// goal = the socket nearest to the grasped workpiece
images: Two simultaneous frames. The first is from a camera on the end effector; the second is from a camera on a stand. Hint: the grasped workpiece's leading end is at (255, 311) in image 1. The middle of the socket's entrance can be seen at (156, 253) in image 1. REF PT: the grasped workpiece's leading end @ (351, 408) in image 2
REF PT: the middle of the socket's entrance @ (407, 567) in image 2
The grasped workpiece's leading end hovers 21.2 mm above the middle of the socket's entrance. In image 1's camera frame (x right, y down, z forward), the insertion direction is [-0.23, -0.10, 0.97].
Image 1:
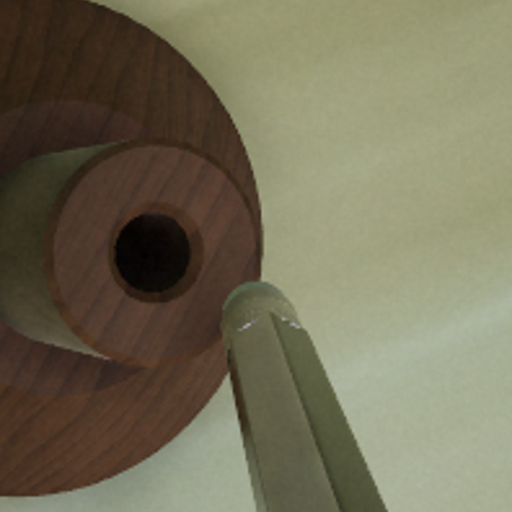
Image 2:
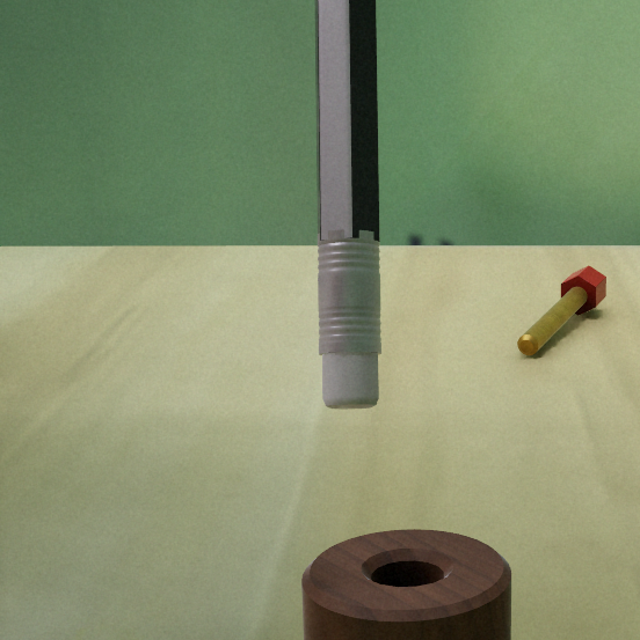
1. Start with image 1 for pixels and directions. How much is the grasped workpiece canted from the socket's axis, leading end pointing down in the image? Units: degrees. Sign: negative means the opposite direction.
-10

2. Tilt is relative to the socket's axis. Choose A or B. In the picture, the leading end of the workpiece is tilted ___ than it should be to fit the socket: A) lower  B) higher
B

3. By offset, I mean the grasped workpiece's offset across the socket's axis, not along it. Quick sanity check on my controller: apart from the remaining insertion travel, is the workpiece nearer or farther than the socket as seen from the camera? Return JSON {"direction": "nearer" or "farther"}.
{"direction": "farther"}

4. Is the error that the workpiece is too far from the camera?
Yes

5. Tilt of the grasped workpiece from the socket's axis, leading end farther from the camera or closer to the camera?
farther

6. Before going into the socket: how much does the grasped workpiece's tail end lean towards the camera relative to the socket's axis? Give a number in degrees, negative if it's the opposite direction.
18
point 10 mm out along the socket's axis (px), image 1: (186, 254)
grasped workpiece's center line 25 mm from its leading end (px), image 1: (273, 368)
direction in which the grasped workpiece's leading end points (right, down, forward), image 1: [0.09, -0.25, 0.96]
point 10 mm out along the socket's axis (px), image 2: (406, 492)
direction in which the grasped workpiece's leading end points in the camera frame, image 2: [0.03, 1.00, -0.08]
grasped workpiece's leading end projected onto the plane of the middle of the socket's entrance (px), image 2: (354, 571)
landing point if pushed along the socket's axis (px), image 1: (183, 302)

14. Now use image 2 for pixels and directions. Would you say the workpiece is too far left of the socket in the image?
Yes
